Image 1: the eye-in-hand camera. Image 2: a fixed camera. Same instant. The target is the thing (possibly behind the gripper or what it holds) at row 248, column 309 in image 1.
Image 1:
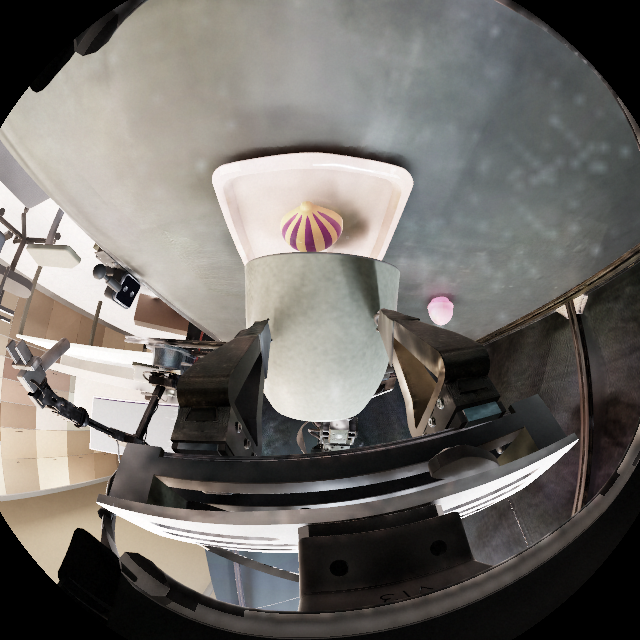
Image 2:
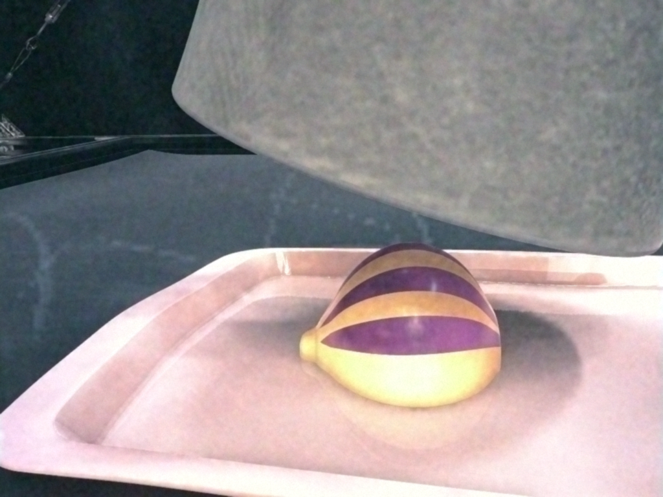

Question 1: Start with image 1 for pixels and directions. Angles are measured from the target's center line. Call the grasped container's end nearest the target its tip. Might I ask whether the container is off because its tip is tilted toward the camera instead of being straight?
Yes

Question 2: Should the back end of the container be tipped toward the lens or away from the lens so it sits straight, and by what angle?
Toward the lens, 19°

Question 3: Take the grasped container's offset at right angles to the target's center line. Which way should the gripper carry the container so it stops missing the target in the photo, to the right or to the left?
It should carry it to the left.

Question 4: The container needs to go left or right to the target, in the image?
Left

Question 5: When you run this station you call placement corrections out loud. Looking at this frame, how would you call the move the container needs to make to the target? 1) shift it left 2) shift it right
1
